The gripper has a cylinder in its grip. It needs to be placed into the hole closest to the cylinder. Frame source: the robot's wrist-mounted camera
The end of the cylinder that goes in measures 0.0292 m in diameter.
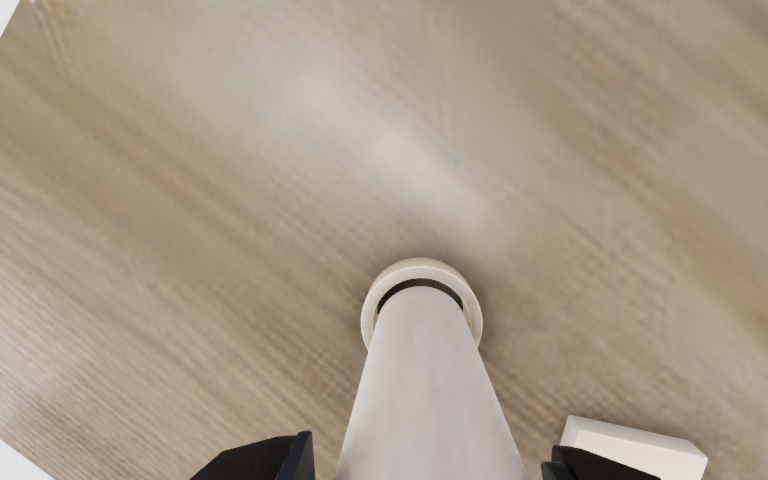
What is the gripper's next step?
It's lined up and straight, so push it straight in.
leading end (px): (420,329)
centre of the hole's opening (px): (421,326)
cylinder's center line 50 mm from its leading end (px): (427,434)
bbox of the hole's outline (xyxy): [372, 278, 470, 371]
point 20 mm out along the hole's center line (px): (423,353)
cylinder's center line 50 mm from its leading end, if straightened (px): (429,433)
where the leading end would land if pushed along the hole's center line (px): (420,325)
